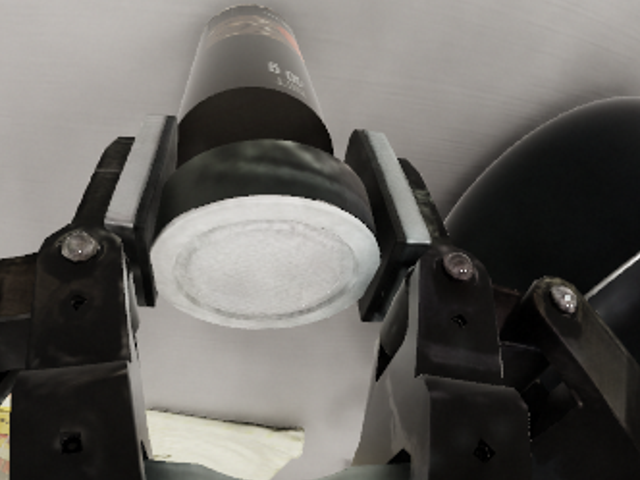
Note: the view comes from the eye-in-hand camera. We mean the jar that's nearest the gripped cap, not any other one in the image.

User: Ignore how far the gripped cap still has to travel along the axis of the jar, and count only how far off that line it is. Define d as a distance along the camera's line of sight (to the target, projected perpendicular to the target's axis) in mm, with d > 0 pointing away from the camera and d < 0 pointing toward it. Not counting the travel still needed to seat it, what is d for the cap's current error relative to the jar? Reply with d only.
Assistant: -3.6
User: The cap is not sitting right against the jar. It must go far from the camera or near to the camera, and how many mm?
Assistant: Far from the camera, by 3.6 mm.
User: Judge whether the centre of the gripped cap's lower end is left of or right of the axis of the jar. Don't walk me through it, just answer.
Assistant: right
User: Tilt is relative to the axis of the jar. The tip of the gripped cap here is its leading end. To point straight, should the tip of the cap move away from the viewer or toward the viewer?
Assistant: away
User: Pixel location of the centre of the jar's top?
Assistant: (251, 164)
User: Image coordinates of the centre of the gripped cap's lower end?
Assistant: (263, 221)
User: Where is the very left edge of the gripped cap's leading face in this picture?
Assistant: (158, 223)
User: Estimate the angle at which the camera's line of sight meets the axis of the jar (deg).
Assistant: 32°
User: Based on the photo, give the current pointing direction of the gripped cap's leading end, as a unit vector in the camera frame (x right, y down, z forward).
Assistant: [0.02, -0.71, 0.71]
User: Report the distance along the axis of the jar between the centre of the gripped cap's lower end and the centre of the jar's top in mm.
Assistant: 26.3 mm
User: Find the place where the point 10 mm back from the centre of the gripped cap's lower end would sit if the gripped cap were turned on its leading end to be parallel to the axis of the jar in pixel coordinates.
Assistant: (264, 257)
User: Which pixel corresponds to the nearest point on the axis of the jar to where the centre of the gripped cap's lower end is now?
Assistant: (253, 235)
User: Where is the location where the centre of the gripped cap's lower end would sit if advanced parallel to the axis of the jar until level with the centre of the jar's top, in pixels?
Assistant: (259, 150)
